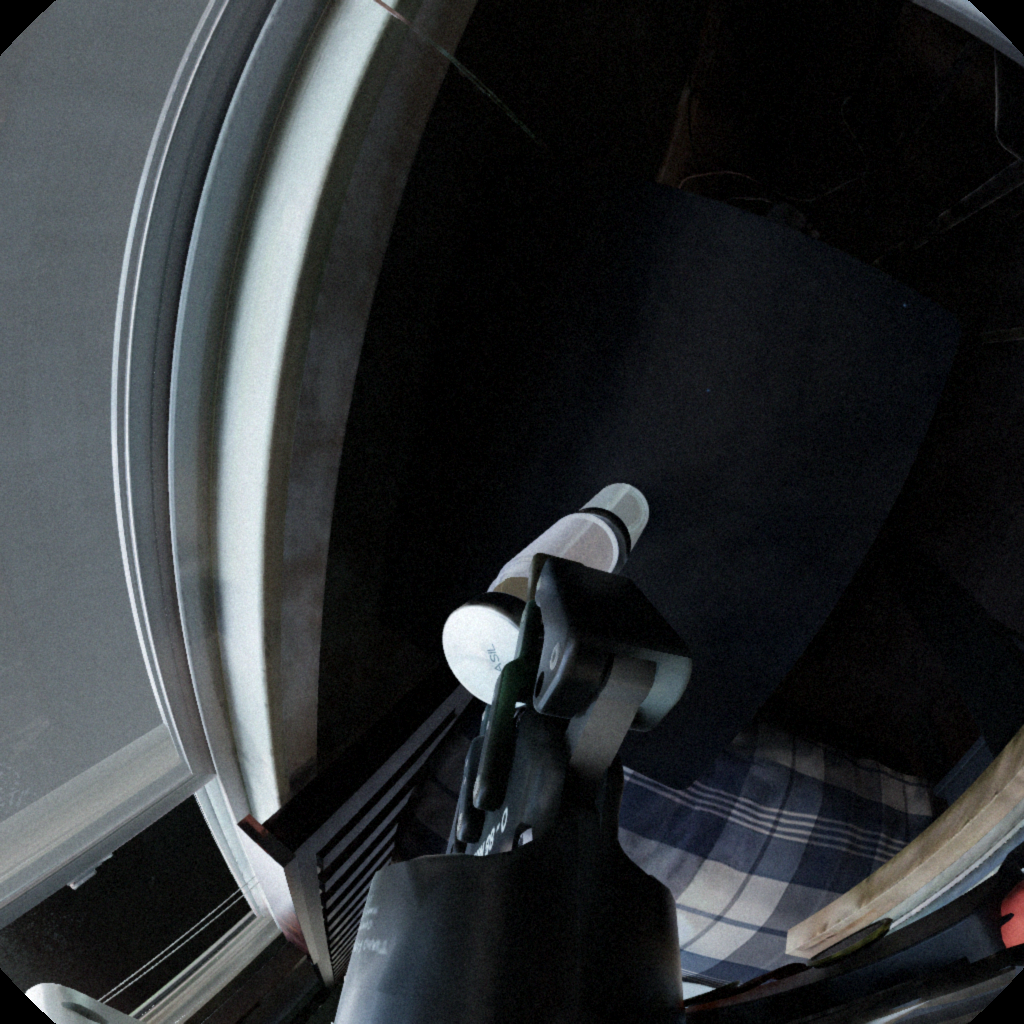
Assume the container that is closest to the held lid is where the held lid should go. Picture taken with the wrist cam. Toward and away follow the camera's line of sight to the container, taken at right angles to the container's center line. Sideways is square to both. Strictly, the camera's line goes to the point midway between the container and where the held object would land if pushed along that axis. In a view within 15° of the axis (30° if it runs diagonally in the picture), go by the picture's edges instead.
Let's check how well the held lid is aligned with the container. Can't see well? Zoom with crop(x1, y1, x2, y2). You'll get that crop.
crop(420, 510, 630, 720)
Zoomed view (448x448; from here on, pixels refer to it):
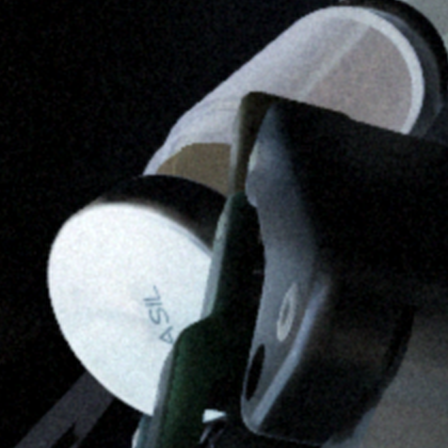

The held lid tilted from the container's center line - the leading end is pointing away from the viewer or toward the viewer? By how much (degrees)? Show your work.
If it were straight, the held lid would be seen about 40° from end-on
It's seen about 45° from end-on
Its tail end leans 45 - 40 = 5° away from the viewer, so its leading end points toward the viewer
So: toward, 5°

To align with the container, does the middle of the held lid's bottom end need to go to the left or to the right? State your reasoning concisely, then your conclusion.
Leading end at (189, 284), container at (224, 220)
Gap along the axis ≈ 24.0 mm
Pushed straight on, it lands at (240, 225)
Its miss has a component of 15.4 px to the right
Scale that way ≈ 5.02 px/mm
Offset = 15.4 / 5.02 = 3.1 mm
So: left

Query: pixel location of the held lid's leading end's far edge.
(135, 344)

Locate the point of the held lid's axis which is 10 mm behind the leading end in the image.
(158, 311)

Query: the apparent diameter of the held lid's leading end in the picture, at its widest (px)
244 px

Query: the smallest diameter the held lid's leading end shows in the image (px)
175 px

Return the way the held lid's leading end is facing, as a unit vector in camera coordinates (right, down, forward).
[0.52, -0.26, 0.82]

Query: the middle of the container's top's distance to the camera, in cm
20.2 cm

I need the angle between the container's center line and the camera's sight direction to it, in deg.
36°

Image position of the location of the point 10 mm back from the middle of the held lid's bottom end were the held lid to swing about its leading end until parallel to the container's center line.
(164, 313)

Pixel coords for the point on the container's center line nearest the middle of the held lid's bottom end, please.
(171, 278)
